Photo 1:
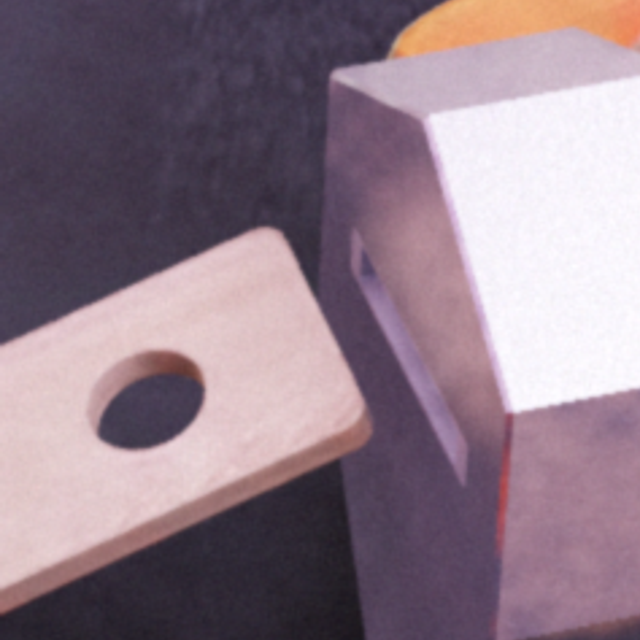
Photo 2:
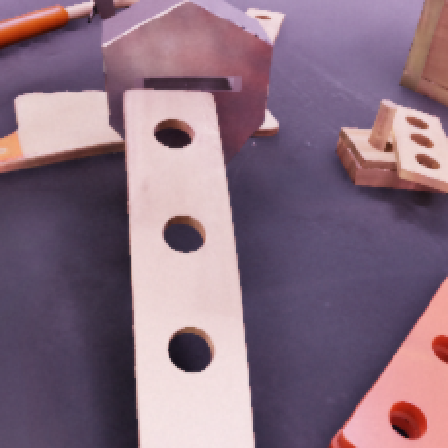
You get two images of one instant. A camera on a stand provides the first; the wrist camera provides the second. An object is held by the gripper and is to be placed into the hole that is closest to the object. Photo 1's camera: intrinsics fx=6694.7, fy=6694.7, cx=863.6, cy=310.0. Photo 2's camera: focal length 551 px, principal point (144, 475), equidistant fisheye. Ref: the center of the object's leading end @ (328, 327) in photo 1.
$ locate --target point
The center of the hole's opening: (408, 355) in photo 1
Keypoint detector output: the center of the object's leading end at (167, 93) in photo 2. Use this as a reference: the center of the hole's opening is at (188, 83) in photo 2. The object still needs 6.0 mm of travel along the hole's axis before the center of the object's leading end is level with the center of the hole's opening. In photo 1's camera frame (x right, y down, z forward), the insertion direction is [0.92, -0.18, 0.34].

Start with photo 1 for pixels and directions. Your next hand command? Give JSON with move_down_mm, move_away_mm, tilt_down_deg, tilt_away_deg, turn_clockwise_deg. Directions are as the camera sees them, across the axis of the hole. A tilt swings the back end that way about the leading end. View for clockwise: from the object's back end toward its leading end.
{"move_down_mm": 4.4, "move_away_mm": -6.0, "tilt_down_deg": -14, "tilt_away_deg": -14, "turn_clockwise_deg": -5}
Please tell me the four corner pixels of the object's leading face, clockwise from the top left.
(276, 220), (371, 411), (382, 437), (287, 246)
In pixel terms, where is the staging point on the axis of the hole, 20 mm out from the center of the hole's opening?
(221, 391)
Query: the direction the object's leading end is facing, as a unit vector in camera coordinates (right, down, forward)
[0.90, -0.42, 0.10]
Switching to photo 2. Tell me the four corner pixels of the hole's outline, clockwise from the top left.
(143, 78), (233, 77), (232, 90), (143, 91)
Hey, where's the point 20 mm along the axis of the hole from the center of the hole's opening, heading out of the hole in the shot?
(195, 109)
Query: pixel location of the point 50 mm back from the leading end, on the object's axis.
(180, 215)
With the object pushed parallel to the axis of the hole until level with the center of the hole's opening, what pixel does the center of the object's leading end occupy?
(166, 86)
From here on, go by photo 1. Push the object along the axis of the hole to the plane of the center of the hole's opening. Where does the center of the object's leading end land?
(384, 316)
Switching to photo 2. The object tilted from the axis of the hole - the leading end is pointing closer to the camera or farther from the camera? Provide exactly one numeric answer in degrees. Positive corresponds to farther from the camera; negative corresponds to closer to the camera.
-19
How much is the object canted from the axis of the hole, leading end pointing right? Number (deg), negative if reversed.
+4
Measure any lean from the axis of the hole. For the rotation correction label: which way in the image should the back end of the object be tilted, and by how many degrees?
Right, 4°
